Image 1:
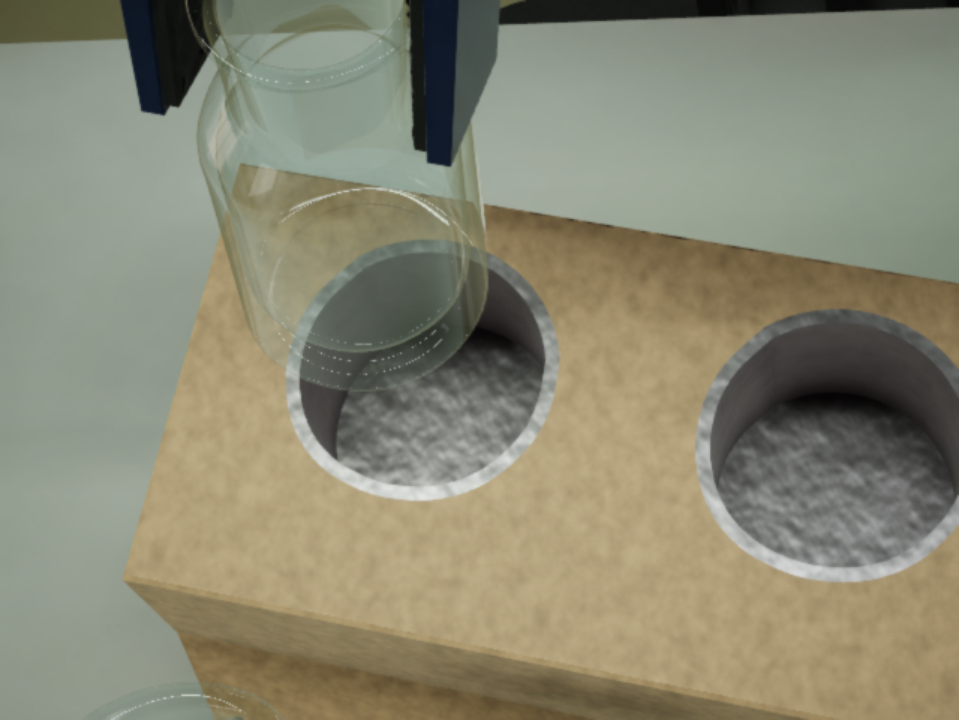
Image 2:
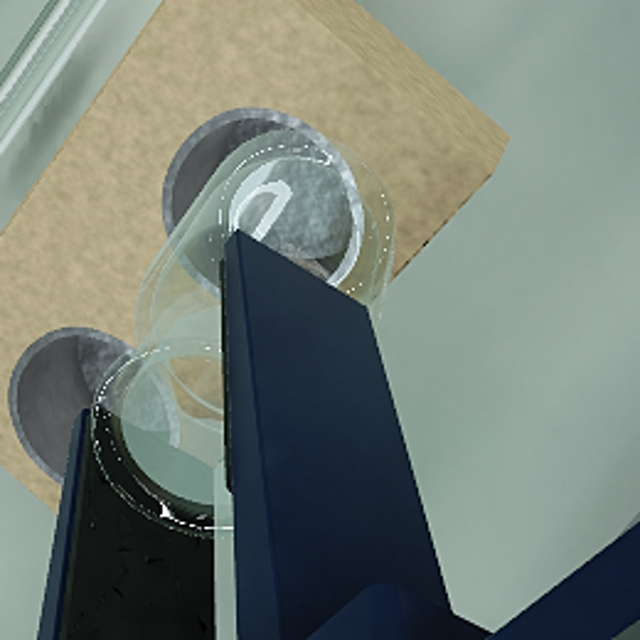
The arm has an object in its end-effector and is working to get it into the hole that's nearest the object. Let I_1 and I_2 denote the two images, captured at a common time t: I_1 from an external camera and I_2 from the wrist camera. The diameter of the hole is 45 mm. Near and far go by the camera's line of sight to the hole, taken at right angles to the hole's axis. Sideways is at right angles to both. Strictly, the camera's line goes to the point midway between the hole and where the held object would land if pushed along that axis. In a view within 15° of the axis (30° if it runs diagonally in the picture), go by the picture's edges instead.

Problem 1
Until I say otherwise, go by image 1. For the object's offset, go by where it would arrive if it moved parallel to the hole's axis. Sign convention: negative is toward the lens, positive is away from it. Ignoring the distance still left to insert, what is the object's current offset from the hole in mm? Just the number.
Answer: 13.2
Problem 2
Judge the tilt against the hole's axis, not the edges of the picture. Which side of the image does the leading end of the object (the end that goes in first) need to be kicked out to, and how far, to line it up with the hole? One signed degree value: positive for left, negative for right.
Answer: -6.4°
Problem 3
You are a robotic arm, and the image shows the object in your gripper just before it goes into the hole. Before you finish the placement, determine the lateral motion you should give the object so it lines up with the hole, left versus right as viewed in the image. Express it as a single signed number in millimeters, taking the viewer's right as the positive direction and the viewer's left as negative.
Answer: +3.1 mm
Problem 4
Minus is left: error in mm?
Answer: -3.1 mm
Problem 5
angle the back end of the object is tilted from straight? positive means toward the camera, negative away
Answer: -5.8°
